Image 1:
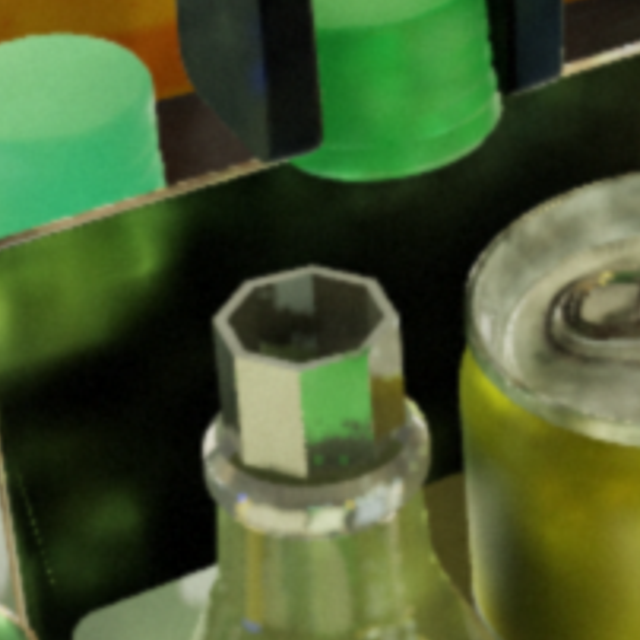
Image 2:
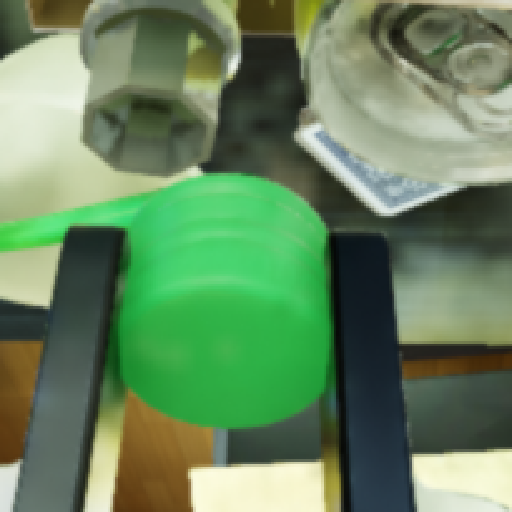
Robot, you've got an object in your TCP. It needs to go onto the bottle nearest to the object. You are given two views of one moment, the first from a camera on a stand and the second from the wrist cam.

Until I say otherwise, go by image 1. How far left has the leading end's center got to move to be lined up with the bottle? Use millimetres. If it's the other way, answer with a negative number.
10.5
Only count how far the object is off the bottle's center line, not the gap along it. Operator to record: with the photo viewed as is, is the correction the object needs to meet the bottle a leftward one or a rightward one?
Leftward
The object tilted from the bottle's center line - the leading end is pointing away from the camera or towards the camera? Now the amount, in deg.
8.5° towards
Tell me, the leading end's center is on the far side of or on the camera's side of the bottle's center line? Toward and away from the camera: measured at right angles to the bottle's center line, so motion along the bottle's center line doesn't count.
far side
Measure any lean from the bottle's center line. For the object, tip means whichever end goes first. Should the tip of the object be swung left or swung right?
It should be swung left.
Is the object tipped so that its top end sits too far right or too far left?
left
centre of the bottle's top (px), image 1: (305, 318)
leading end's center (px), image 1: (386, 136)
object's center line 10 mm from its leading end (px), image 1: (375, 53)
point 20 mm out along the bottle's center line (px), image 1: (292, 166)
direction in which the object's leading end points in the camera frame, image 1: [0.11, 0.91, 0.41]
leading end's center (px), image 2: (228, 240)
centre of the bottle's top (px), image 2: (147, 133)
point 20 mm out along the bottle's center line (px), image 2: (131, 253)
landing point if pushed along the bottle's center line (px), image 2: (233, 128)
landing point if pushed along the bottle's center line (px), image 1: (396, 276)
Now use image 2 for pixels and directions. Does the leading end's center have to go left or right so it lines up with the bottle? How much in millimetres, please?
12.2 mm left
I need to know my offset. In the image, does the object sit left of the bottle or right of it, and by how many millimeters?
Right of it, 12.2 mm
